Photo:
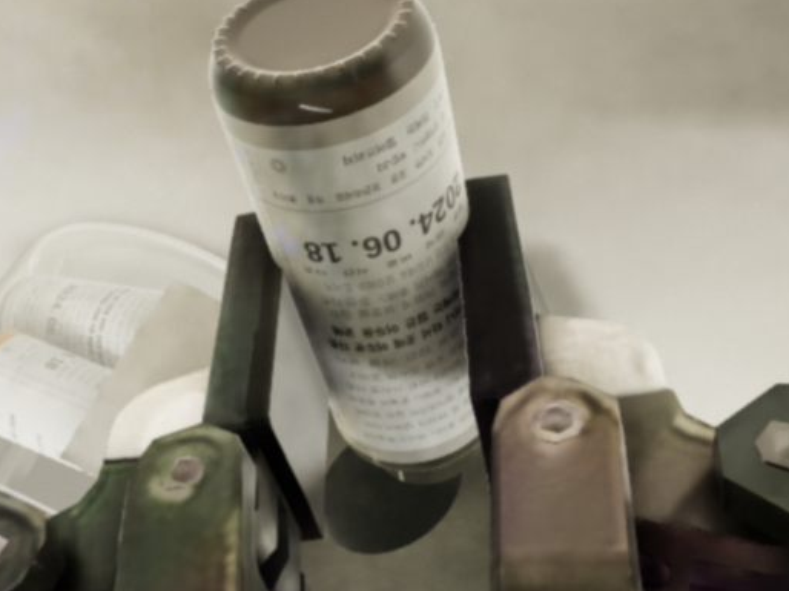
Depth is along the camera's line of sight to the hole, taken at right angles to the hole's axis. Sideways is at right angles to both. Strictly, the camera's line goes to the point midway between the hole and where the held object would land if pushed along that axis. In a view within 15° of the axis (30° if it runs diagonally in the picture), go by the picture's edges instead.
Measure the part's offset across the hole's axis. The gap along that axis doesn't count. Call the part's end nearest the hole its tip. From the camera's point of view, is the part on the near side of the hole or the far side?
The near side.
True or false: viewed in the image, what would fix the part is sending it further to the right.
False
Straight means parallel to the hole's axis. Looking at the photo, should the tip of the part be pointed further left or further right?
It should be pointed further right.
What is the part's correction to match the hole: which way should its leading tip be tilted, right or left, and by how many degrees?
Right, 10.0 degrees
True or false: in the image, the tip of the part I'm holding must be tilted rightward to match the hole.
True
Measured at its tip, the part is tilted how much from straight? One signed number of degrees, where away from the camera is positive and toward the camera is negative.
+5.8°
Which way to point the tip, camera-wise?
Toward the camera.
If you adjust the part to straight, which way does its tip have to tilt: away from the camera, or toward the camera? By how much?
Toward the camera, 5.8 degrees
